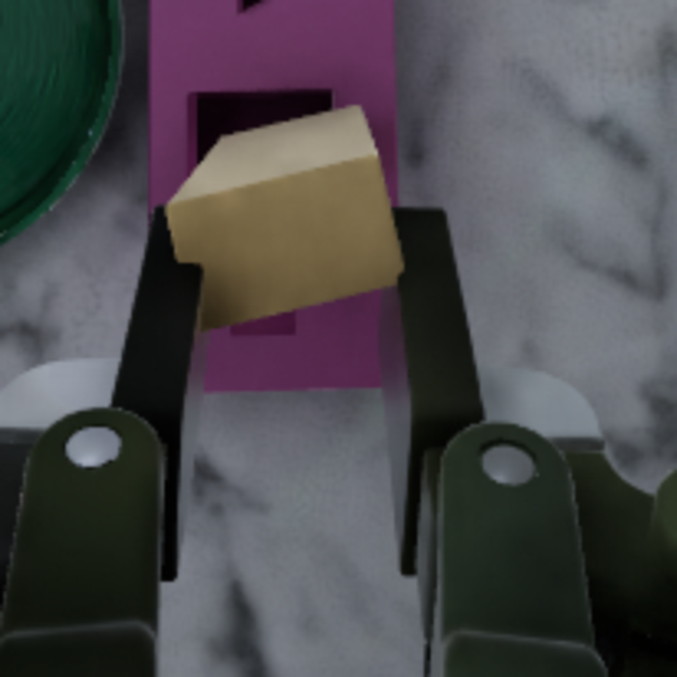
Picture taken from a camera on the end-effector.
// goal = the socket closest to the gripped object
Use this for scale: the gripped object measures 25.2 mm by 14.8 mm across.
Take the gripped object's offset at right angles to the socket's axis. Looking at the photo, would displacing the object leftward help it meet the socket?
Yes
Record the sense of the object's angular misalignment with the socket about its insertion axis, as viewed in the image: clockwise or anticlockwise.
anticlockwise
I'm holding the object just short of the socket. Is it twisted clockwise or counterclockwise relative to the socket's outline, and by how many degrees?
Counterclockwise, 12.0 degrees.
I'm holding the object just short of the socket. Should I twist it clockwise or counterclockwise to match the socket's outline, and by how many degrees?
Clockwise, 12.0 degrees.
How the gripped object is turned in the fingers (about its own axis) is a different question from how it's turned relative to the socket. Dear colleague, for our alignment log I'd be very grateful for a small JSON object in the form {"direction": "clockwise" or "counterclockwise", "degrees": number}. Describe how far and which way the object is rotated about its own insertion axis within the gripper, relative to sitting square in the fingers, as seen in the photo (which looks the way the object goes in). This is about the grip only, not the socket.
{"direction": "counterclockwise", "degrees": 15.3}
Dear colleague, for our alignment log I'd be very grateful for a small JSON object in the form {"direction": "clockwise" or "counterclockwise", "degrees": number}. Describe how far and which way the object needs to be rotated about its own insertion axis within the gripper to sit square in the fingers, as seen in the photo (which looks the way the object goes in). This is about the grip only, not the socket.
{"direction": "clockwise", "degrees": 15.3}
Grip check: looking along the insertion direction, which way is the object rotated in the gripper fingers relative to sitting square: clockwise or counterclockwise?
Counterclockwise
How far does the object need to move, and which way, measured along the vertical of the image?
4.3 mm toward the top
